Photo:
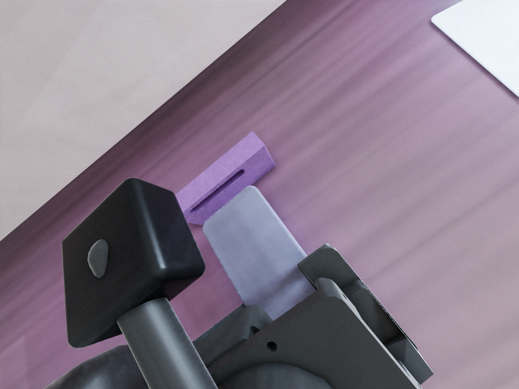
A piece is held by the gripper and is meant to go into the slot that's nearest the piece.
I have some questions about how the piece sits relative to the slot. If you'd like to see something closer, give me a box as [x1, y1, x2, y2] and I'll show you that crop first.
[120, 130, 370, 380]
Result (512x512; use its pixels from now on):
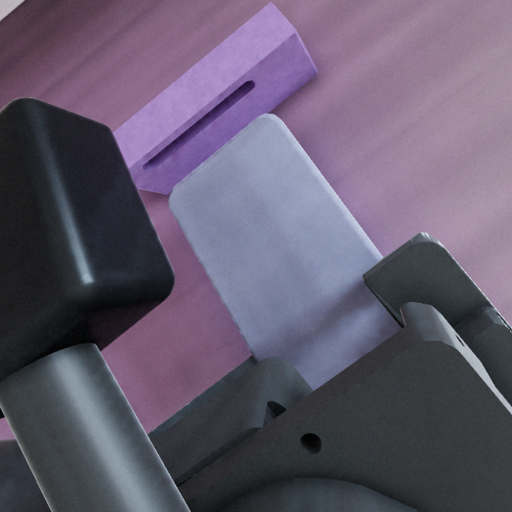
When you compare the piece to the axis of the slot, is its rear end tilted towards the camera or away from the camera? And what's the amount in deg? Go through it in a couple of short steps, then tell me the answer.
If it were straight, the piece would be seen about 64° from end-on
It's seen about 68° from end-on
Its rear end leans 68 - 64 = 4° away from the camera, so its leading end points towards the camera
=> 4 deg away
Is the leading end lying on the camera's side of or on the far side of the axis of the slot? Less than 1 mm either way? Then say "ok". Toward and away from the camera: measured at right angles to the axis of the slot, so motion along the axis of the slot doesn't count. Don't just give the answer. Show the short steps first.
Leading end at (216, 152), slot at (198, 126)
Gap along the axis ≈ 18.2 mm
Pushed straight in, it lands at (199, 126)
Its miss has a component of 0.1 px towards the camera
Scale that way ≈ 0.98 px/mm
Offset = 0.1 / 0.98 = 0.1 mm
=> ok
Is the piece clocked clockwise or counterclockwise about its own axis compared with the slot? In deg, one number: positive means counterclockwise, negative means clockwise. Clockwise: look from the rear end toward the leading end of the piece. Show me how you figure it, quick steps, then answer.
Across its leading end, its midline runs from (169, 192) to (265, 111)
Matched to the slot, that would run from (166, 191) to (267, 113)
So it's rolled about 5° counterclockwise
=> 5
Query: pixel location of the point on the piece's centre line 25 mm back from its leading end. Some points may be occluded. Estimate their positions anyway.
(243, 193)
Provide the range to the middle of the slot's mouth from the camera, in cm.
21.0 cm
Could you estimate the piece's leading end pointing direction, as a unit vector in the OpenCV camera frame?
[-0.56, -0.76, 0.32]
